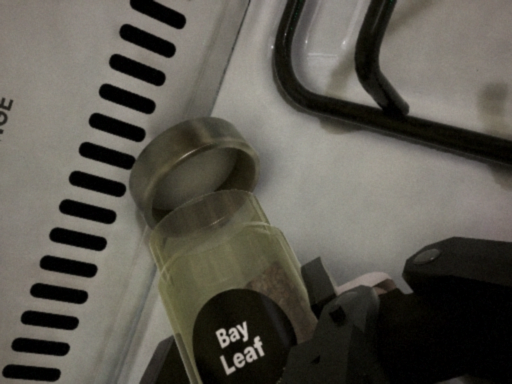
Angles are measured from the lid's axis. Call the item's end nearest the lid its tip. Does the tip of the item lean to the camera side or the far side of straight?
It leans to the camera side, by 4°.

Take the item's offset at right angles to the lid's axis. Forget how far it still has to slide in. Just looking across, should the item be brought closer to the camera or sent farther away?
closer

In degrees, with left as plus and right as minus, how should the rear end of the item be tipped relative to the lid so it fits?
-8°

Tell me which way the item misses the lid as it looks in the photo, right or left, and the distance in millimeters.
Left, 5.9 millimeters
